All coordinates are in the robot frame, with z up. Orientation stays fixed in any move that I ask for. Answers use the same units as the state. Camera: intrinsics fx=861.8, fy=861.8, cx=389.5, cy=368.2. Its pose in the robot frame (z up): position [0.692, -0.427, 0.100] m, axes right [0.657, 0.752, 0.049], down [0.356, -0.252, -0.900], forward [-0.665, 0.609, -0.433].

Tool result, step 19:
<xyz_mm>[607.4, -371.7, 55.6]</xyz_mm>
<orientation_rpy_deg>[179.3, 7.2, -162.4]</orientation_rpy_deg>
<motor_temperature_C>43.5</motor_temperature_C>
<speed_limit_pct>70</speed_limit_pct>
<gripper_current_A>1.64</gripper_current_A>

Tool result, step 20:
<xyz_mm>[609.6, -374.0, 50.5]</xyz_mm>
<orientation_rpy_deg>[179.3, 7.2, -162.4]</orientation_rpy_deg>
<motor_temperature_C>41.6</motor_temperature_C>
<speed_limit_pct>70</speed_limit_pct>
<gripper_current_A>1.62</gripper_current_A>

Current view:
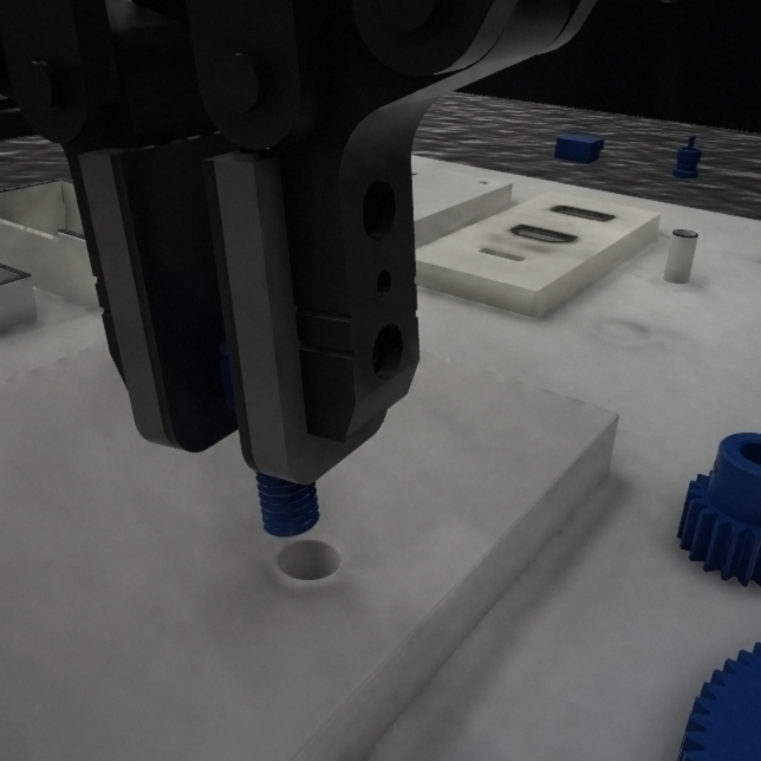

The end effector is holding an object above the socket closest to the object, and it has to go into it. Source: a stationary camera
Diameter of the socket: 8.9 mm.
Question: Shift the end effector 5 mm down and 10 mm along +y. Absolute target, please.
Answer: [609.6, -364.0, 45.5]
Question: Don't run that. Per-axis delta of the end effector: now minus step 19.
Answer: [2.2, -2.3, -5.1]
